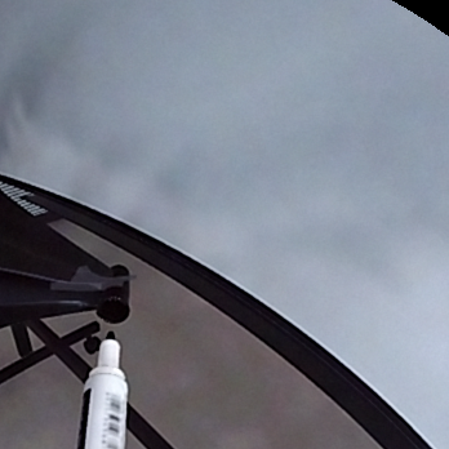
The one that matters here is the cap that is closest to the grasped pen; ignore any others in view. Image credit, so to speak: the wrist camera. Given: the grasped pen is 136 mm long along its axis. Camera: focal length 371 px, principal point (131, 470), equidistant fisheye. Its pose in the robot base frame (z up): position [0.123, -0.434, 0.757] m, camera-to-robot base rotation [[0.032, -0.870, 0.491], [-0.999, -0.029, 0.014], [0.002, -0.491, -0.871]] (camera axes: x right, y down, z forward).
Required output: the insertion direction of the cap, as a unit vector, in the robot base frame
[1.00, 0.00, -0.06]
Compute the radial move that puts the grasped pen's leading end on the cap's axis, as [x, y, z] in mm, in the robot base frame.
[-0.2, 0.6, -3.2]
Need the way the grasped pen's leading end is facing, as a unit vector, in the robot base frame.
[0.99, -0.01, 0.11]
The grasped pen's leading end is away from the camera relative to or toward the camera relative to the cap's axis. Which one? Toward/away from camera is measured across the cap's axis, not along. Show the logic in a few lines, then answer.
Leading end at (111, 331), cap at (113, 310)
Gap along the axis ≈ 20.3 mm
Pushed straight in, it lands at (114, 304)
Its miss has a component of 6.1 px toward the camera
Scale that way ≈ 1.89 px/mm
Offset = 6.1 / 1.89 = 3.2 mm
Final answer: toward
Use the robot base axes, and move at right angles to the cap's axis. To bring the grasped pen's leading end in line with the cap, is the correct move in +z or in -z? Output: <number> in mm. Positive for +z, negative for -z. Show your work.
Move right ≈ -0.2 mm, along [-0.01, -0.99, -0.13]
Move away from the camera ≈ 3.2 mm, along [-0.06, 0.13, -0.99]
z: -0.2 × -0.13 + 3.2 × -0.99 = -3.1 mm
Final answer: -3.1
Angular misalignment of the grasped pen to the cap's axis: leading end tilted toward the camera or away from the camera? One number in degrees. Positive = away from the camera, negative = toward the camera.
-10
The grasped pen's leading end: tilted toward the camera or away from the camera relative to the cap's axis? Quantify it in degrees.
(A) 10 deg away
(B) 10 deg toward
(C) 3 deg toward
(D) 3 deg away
B
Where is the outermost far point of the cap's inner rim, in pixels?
(112, 321)
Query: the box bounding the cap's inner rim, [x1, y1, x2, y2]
[99, 299, 126, 321]
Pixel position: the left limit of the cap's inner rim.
(99, 309)
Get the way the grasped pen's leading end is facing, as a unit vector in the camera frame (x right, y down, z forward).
[0.04, -0.92, 0.39]
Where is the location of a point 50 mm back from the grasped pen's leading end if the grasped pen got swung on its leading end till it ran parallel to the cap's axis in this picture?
(99, 429)
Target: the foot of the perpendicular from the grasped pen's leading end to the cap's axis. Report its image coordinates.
(109, 338)
